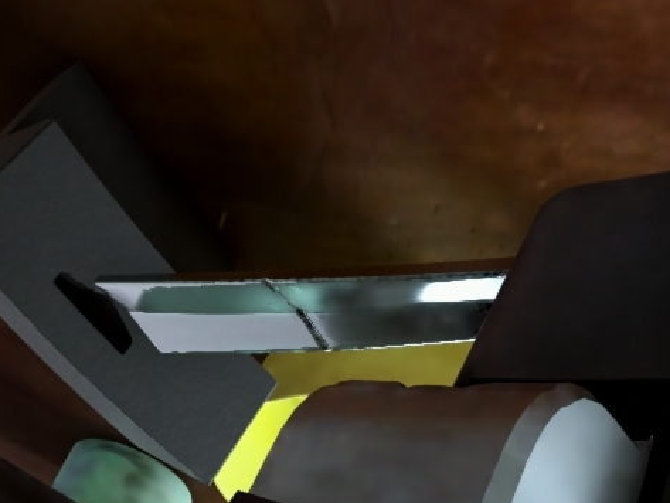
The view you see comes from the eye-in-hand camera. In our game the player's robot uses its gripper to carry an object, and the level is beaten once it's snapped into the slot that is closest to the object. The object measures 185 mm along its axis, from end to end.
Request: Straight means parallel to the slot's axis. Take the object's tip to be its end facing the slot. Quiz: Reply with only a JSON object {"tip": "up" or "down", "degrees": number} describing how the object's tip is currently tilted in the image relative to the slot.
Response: {"tip": "down", "degrees": 6}
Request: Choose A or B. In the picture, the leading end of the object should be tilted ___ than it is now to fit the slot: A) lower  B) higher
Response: B
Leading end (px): (129, 312)
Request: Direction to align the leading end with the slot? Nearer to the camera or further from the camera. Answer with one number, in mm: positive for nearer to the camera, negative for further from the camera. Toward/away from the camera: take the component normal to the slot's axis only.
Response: -3.3
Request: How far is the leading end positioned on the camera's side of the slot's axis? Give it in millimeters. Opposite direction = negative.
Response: 3.3
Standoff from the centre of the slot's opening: 23.9 mm
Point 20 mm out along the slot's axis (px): (136, 317)
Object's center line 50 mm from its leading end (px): (300, 309)
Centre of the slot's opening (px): (98, 307)
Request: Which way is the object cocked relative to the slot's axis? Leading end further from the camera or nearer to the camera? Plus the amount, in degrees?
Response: 0 deg
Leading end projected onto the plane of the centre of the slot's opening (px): (84, 300)
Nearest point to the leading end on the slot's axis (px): (145, 320)
